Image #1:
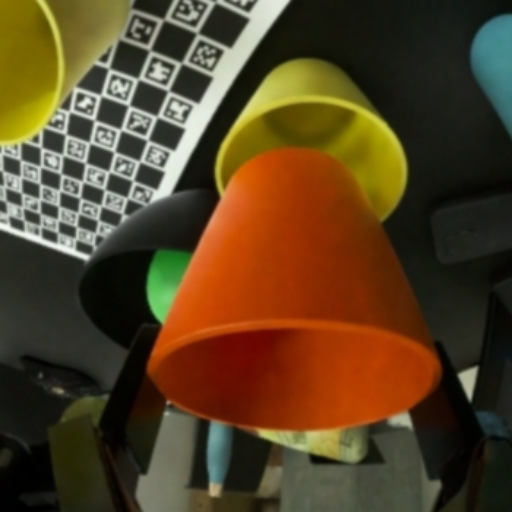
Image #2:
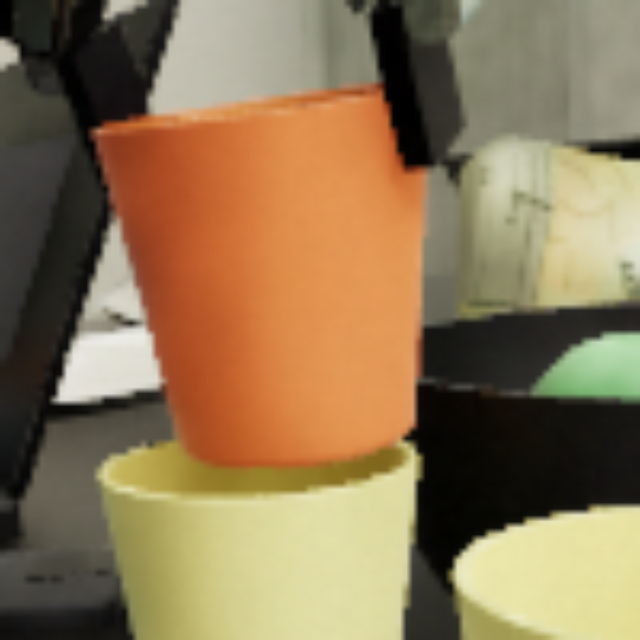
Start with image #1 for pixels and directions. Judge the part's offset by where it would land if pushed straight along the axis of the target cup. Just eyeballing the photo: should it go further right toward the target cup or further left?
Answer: It should go further right.

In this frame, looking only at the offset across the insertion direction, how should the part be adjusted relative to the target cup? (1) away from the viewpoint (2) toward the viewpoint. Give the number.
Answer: 2

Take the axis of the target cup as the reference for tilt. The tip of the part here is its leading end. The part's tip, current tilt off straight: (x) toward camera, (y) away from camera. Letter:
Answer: y
